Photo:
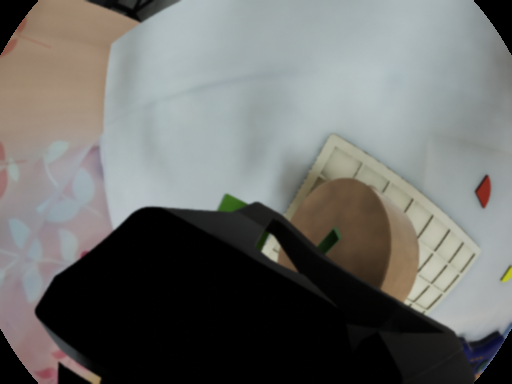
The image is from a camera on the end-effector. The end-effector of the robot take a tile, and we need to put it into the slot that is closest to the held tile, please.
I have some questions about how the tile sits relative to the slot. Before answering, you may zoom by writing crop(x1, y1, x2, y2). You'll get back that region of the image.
crop(210, 160, 370, 320)
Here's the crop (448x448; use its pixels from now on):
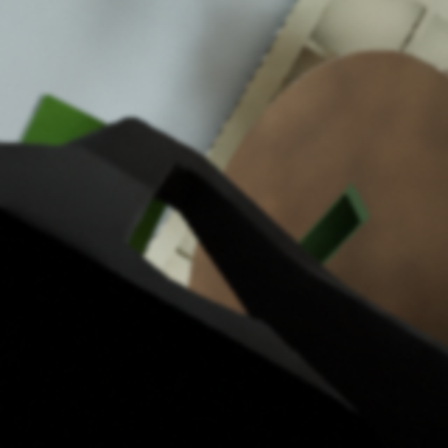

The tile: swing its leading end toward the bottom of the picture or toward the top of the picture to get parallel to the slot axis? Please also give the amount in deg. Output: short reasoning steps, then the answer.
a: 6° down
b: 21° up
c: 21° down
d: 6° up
Leading end at [148, 233]
10 mm back along its center line: [93, 209]
If it were straight, that would be at [90, 216]
The difference has a component of 7.5 px toward the top of the picture
At about 6.53 px/mm, that's 7.5 / 6.53 = 1.1 mm
Its rear end leans asin(1.1 / 10) = 6° that way, so its leading end points toward the bottom of the picture
Final answer: d

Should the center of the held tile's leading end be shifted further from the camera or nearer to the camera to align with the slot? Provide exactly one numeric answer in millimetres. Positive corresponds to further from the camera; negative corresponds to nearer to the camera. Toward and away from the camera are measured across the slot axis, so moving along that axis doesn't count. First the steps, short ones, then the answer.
Leading end at [148, 233], slot at [304, 259]
Gap along the axis ≈ 32.0 mm
Pushed straight in, it lands at [298, 272]
Its miss has a component of 1.6 px further from the camera
Scale that way ≈ 3.45 px/mm
Offset = 1.6 / 3.45 = 0.5 mm
Final answer: -0.5

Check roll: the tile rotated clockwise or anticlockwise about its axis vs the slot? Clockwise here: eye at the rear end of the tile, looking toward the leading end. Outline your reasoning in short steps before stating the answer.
Across its leading end, its midline runs from [113, 300] to [183, 163]
Matched to the slot, that would run from [107, 276] to [195, 181]
So it's rolled about 31° anticlockwise
Final answer: Anticlockwise

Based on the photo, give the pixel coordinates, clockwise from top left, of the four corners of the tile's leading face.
[178, 160], [188, 165], [116, 305], [110, 295]

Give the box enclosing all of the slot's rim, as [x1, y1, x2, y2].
[255, 192, 361, 319]

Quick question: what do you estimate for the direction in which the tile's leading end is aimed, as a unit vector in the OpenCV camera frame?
[0.84, 0.45, 0.30]

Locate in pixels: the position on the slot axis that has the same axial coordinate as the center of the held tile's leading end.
[154, 217]
